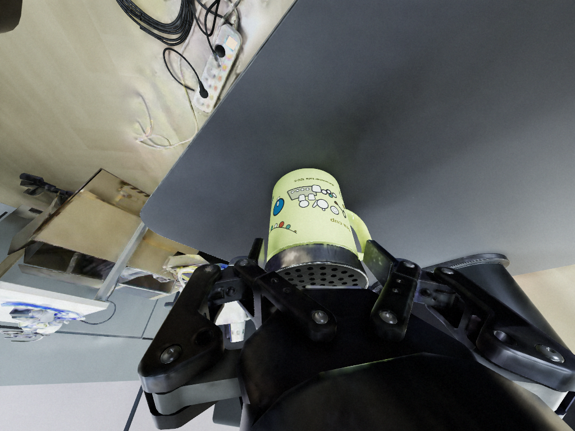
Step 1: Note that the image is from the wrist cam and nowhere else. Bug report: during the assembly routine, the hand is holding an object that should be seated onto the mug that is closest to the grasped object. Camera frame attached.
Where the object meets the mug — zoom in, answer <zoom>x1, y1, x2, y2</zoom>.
<zoom>220, 180, 390, 350</zoom>
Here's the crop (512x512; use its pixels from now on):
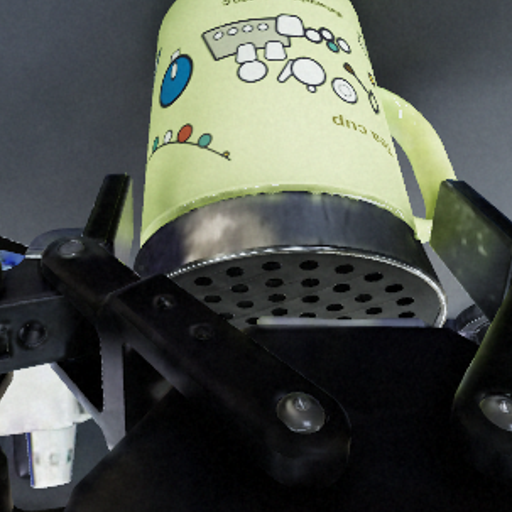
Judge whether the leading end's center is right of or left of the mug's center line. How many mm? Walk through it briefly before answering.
Leading end at [275, 270], mug at [277, 256]
Gap along the axis ≈ 6.3 mm
Pushed straight on, it lands at [274, 251]
Its miss has a component of 2.6 px left
Scale that way ≈ 3.22 px/mm
Offset = 2.6 / 3.22 = 0.8 mm
Answer: Left, 0.8 mm
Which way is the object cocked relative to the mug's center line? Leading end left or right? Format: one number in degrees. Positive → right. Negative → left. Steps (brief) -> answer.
Leading end at [275, 270]
10 mm back along its center line: [279, 302]
If it were straight, that would be at [278, 303]
The difference has a component of 0.6 px right
At about 3.46 px/mm, that's 0.6 / 3.46 = 0.2 mm
Its back end leans asin(0.2 / 10) = 1° that way, so its leading end points left
Answer: -1
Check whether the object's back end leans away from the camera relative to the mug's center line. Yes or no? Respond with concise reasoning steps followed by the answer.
If it were straight, the object would be seen about 67° from end-on
It's seen about 63° from end-on
Its back end leans 67 - 63 = 4° toward the camera, so its leading end points away from the camera
Answer: No
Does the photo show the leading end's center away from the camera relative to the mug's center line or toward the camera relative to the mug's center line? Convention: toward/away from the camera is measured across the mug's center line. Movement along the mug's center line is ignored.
Toward
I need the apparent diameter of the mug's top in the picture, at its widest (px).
278 px
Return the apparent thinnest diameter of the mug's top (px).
119 px
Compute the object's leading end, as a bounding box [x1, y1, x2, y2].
[135, 187, 421, 328]
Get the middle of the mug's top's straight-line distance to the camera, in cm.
18.3 cm
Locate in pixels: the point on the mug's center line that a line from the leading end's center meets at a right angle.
[279, 275]
